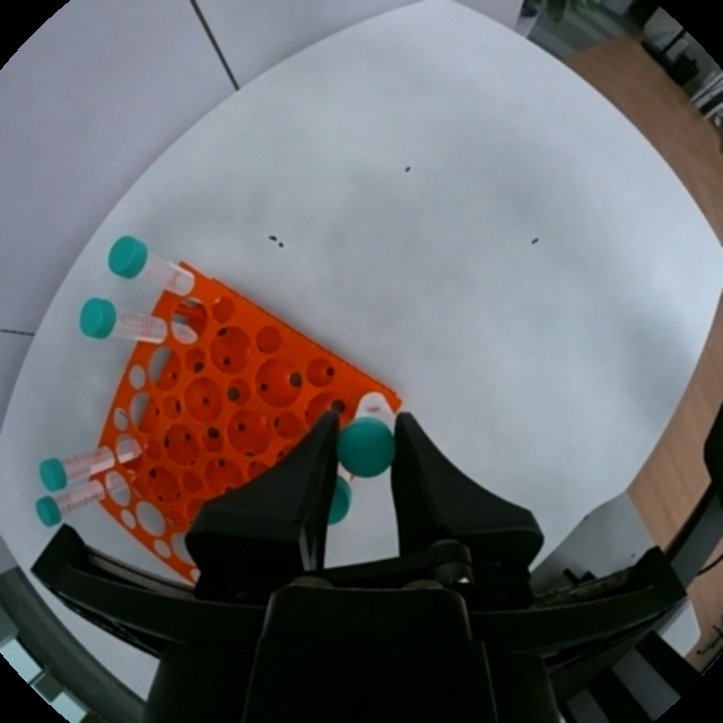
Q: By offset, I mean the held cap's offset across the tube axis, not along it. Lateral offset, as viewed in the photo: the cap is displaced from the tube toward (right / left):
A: Left
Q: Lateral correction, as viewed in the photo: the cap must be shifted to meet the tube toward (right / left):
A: Right
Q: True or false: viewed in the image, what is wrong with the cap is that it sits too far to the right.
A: False
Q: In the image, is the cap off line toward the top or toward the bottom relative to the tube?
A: Toward the bottom
